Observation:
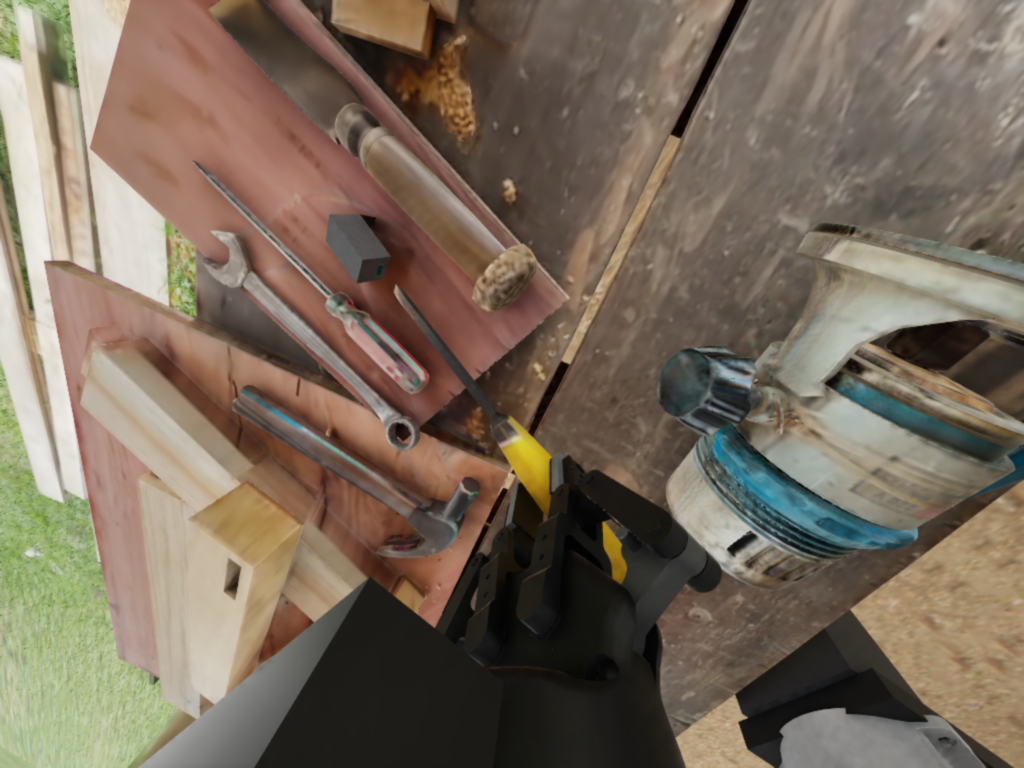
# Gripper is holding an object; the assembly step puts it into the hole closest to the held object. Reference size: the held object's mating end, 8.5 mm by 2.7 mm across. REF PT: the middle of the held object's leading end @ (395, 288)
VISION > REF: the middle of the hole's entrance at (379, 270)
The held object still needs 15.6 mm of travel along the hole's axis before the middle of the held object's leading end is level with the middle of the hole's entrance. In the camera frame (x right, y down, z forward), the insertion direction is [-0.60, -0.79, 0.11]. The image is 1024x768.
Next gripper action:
Twist the object 4 degrees clockwise, as seen from its rear end. Shift the object 1.7 mm left and 1.7 mm closer to the camera. Then slide it straight in.

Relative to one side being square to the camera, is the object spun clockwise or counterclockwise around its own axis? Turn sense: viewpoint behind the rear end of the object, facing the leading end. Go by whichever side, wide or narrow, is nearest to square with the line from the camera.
Clockwise

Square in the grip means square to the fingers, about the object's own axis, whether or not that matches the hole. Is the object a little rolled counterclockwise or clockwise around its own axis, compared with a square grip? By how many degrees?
Unclear from this view: probably between 24 degrees counterclockwise and 54 degrees counterclockwise. I'd look again from closer, or from another side.
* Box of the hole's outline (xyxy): [374, 264, 383, 276]
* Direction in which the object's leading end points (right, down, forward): [-0.62, -0.78, 0.10]
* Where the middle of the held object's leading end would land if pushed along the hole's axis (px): (382, 270)
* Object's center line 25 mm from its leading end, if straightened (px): (416, 316)
